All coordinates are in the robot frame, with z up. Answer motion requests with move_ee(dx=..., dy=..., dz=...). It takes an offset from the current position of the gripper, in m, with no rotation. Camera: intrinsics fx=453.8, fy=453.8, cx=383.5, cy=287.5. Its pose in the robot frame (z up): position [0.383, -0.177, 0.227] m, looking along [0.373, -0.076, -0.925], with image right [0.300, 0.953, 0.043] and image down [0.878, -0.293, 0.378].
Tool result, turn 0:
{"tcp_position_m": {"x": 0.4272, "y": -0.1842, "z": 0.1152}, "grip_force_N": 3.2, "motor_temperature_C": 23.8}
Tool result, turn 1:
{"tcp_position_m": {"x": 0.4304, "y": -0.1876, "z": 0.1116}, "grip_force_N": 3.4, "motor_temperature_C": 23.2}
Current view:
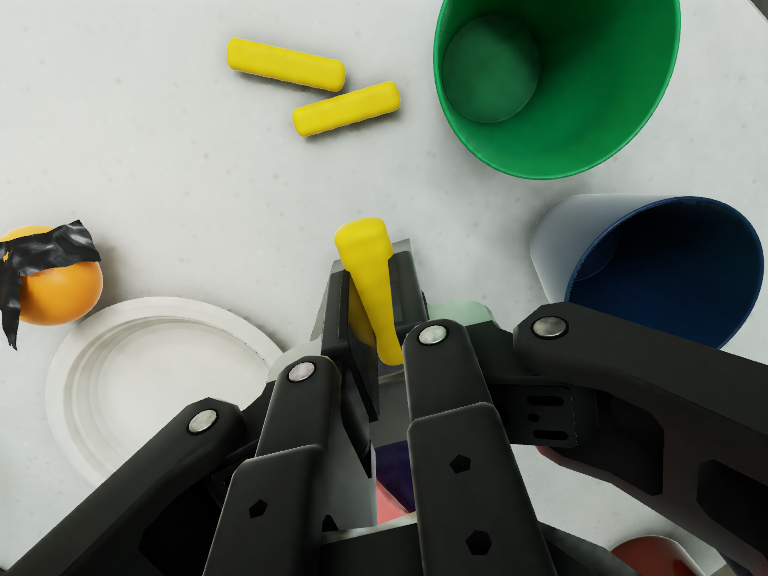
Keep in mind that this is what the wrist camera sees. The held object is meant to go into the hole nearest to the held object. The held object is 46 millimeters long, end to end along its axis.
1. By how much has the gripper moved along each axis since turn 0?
{"x": 0.0032, "y": -0.0034, "z": -0.0036}
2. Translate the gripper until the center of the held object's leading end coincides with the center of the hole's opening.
move_ee(dx=0.0020, dy=-0.0068, dz=-0.0027)
